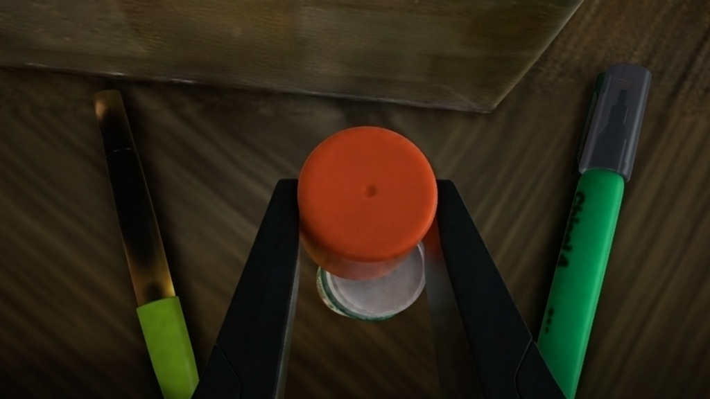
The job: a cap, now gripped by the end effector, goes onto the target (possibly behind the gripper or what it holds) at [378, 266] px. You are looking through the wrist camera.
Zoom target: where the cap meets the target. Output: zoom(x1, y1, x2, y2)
zoom(230, 50, 520, 340)
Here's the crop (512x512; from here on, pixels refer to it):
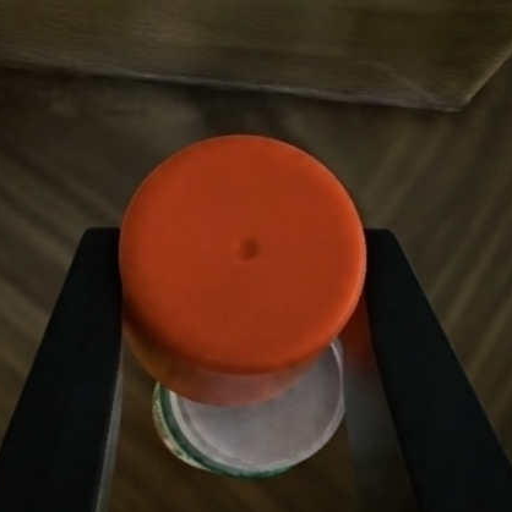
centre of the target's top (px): (262, 381)
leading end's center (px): (227, 300)
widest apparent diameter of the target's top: 177 px
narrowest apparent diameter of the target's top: 174 px
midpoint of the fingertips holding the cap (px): (232, 245)
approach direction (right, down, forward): [-0.07, 0.15, 0.99]
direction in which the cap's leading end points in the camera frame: [-0.07, 0.26, 0.96]
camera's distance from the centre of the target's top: 15.8 cm
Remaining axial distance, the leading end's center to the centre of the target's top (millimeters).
Hard to tell when looking along the axis: roughly 0 to 16 mm. A look from the side would help.
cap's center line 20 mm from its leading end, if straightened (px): (242, 276)
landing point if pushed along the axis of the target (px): (219, 312)
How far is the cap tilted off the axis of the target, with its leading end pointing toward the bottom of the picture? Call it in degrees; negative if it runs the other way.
6
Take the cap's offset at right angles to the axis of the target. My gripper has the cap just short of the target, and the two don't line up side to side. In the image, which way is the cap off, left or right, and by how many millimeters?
Left, 5.6 mm
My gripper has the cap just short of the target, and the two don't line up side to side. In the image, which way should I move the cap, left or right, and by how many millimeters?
Right, 5.6 mm
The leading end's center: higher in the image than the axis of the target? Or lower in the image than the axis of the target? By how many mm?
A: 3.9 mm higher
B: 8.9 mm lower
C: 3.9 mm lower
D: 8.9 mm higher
D
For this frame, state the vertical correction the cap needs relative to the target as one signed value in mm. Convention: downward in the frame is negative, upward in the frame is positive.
-8.9 mm
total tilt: 6°
